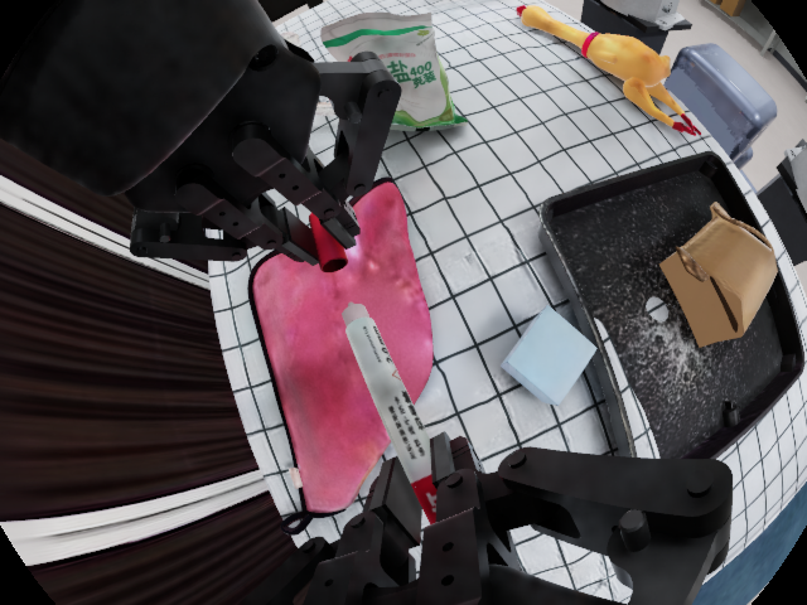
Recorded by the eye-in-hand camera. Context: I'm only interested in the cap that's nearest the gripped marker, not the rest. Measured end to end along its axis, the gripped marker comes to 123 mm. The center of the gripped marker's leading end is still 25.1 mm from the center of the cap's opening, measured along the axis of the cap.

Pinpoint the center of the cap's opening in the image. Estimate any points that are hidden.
[334, 265]
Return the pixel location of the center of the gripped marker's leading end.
[350, 302]
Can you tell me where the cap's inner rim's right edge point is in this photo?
[346, 261]
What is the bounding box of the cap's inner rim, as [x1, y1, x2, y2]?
[322, 259, 346, 272]
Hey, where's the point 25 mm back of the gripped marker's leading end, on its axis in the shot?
[366, 342]
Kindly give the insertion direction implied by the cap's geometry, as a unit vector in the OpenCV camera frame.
[-0.35, -0.90, 0.28]
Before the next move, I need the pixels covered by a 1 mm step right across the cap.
1.8
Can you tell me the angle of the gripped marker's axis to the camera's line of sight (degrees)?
54
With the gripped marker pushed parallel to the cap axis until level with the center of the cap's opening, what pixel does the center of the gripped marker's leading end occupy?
[336, 261]
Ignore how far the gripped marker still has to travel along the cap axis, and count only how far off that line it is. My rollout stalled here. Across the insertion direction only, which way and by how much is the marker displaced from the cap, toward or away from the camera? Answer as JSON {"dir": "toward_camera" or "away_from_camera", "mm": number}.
{"dir": "toward_camera", "mm": 4}
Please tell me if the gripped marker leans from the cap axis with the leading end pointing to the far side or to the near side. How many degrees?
17 deg to the far side
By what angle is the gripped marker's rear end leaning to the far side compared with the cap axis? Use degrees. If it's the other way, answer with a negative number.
-17
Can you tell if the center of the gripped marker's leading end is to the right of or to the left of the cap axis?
right
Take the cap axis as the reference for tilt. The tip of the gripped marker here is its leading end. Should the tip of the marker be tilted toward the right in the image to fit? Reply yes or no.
yes
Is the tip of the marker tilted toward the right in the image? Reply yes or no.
no
